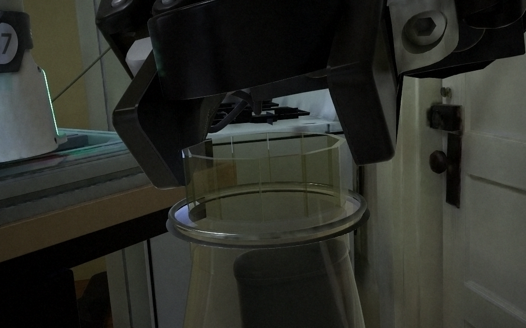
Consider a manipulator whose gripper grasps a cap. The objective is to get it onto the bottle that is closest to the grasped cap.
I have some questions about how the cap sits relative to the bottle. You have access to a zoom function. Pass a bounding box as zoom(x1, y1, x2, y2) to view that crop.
zoom(110, 0, 410, 300)
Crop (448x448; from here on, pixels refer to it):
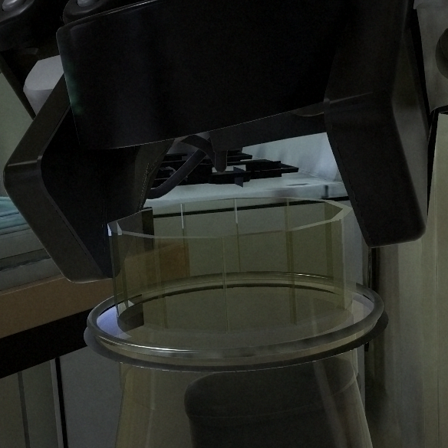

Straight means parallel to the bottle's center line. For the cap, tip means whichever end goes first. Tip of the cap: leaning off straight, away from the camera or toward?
Away

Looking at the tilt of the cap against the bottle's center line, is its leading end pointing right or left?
Right

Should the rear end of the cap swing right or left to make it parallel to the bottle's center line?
Right

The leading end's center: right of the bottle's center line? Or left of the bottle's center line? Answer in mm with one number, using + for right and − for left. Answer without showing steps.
0.3

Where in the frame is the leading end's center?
(224, 113)

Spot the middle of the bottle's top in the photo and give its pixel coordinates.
(228, 214)

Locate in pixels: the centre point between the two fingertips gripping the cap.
(198, 223)

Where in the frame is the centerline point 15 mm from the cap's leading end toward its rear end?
(199, 4)

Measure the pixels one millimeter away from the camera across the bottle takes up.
1.1

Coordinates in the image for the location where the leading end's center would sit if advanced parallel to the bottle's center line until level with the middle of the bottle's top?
(230, 214)

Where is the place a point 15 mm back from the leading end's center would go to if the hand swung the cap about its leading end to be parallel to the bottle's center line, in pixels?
(218, 1)

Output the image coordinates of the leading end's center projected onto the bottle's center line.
(222, 113)
